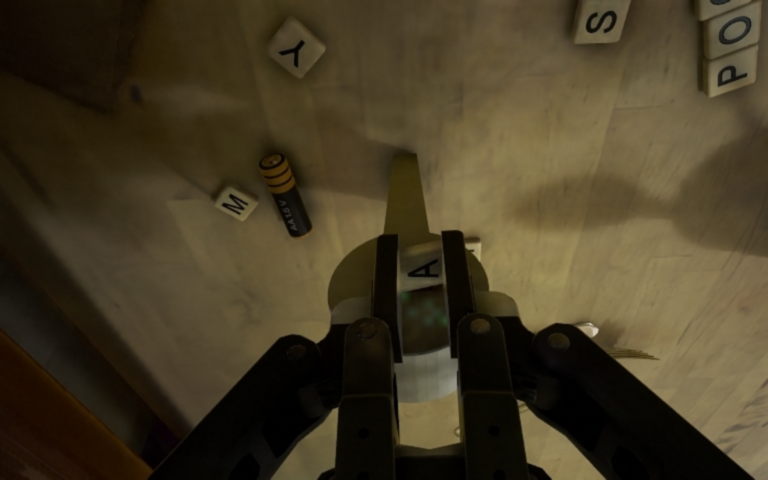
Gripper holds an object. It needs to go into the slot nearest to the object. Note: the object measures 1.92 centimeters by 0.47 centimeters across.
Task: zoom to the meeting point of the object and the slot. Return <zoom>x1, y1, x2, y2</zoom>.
<zoom>360, 220, 490, 350</zoom>
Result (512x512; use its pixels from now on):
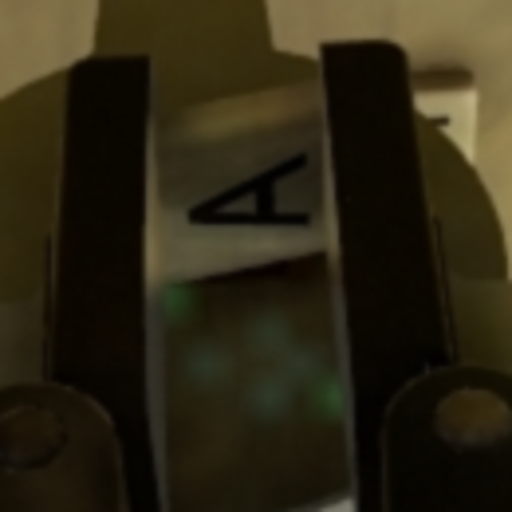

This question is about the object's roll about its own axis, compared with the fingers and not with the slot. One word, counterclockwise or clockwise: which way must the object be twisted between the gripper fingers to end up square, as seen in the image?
clockwise

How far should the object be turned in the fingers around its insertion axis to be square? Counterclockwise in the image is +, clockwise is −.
-13°

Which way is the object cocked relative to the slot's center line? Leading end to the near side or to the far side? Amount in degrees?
2° to the far side

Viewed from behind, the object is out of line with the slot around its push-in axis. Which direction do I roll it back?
Clockwise

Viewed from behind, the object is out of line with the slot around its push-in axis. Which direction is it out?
Counterclockwise

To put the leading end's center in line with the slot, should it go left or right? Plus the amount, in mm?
5 mm left

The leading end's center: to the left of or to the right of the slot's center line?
right

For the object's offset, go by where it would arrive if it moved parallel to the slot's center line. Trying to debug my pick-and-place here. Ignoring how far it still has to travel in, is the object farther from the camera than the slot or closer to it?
Closer

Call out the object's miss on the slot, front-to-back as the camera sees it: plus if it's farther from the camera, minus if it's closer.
-3 mm
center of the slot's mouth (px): (185, 256)
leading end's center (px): (241, 253)
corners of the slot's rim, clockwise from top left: (82, 239), (289, 229), (292, 275), (80, 284)
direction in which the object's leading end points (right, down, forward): [0.09, 0.69, 0.72]
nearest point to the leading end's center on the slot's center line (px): (183, 232)
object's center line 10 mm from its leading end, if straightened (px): (237, 181)
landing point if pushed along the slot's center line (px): (243, 278)
